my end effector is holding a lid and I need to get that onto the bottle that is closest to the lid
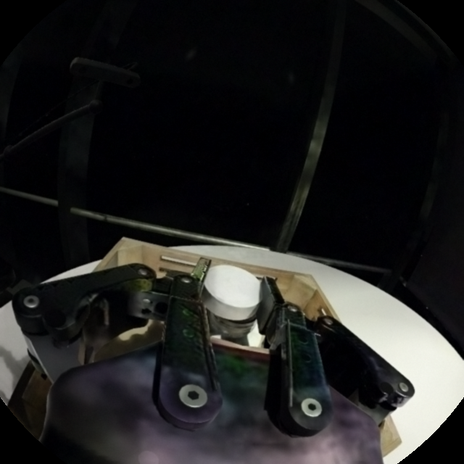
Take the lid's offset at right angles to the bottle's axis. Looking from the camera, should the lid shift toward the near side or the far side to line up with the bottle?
Far side
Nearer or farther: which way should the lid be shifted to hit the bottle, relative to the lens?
Farther
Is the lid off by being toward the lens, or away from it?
Toward the lens, 7 mm.
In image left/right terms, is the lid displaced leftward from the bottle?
Yes
